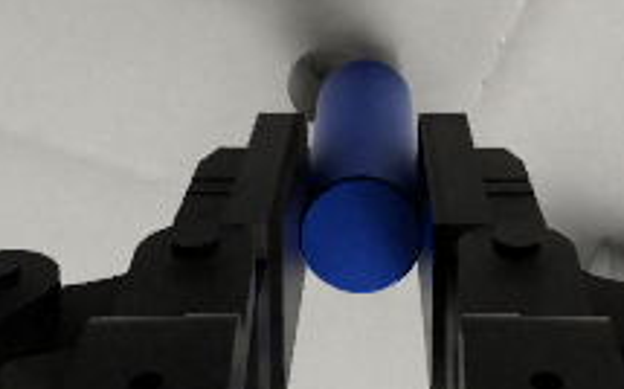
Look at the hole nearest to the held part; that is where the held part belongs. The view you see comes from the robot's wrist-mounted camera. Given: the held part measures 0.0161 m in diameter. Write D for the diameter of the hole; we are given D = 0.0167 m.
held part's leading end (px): (364, 103)
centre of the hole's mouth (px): (335, 89)
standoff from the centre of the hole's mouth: 3.5 mm
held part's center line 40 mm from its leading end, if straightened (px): (339, 264)
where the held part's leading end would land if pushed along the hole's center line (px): (366, 92)
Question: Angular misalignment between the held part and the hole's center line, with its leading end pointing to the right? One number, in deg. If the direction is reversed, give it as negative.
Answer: -2.2
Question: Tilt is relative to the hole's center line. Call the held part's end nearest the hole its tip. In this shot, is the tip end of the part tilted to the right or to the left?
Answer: It's tilted to the left.
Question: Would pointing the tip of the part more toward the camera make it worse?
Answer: No
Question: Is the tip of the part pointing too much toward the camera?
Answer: No
